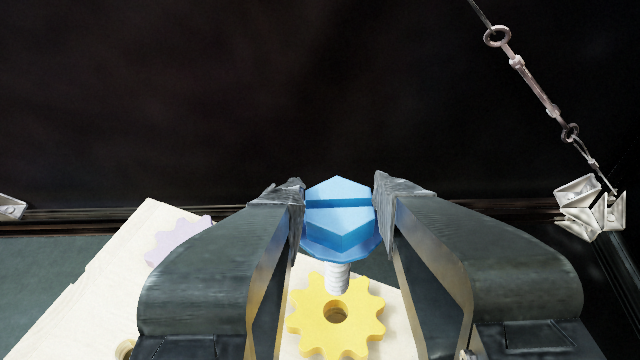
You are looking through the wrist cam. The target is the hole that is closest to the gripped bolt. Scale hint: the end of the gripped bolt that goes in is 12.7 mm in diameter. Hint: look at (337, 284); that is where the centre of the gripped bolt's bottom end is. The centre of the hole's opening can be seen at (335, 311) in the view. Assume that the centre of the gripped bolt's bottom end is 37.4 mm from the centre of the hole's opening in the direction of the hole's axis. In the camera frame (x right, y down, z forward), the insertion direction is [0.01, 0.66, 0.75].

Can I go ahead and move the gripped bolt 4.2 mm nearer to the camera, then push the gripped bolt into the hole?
No. That move goes the wrong way. Move the gripped bolt 4.2 mm further from the camera. Then push it straight in.
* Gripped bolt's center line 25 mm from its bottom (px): (337, 255)
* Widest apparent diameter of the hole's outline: 26 px
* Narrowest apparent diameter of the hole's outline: 24 px
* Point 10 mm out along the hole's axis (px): (336, 302)
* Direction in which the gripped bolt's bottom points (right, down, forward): [0.02, 0.67, 0.74]
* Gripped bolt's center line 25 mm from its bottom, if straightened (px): (338, 255)
